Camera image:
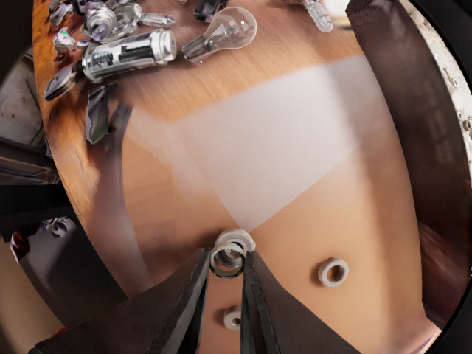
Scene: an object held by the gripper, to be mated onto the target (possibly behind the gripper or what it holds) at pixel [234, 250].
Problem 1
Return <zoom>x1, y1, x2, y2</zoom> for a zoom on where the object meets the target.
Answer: <zoom>190, 200, 290, 300</zoom>
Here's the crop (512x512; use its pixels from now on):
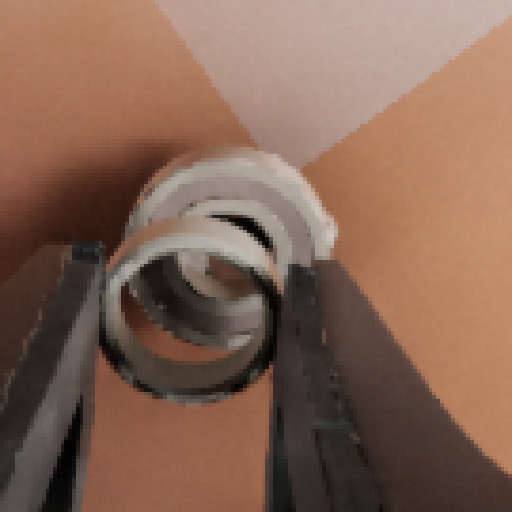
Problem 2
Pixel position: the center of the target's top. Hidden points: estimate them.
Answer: (226,259)
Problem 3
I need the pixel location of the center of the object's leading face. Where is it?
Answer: (192,297)
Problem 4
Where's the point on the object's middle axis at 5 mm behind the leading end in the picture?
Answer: (189,316)
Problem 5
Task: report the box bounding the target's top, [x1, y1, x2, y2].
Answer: [122, 160, 330, 351]
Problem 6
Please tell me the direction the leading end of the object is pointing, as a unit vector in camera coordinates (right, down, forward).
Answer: [0.01, 0.01, 1.00]
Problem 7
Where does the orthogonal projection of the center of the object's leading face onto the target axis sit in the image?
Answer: (225,282)
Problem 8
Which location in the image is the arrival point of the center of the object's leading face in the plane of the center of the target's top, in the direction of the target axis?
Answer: (195,273)
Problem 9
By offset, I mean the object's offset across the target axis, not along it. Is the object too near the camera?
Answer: No
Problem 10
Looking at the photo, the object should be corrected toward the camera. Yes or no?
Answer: Yes
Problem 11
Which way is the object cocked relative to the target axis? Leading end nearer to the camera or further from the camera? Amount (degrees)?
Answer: 0°
